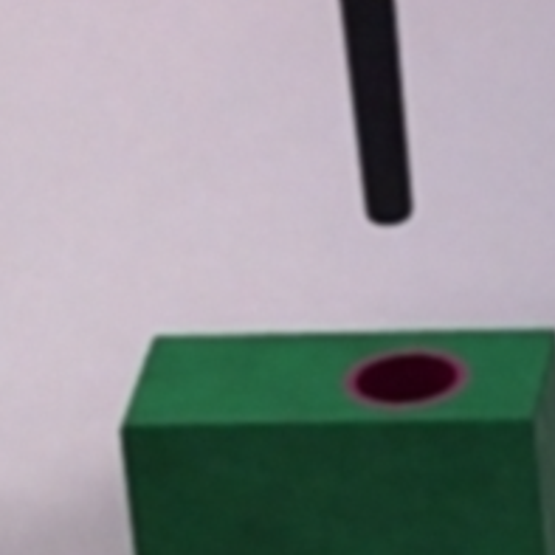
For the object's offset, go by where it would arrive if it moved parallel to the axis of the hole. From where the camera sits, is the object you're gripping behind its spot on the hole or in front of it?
In front
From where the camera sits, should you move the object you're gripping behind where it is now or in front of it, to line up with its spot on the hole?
Behind
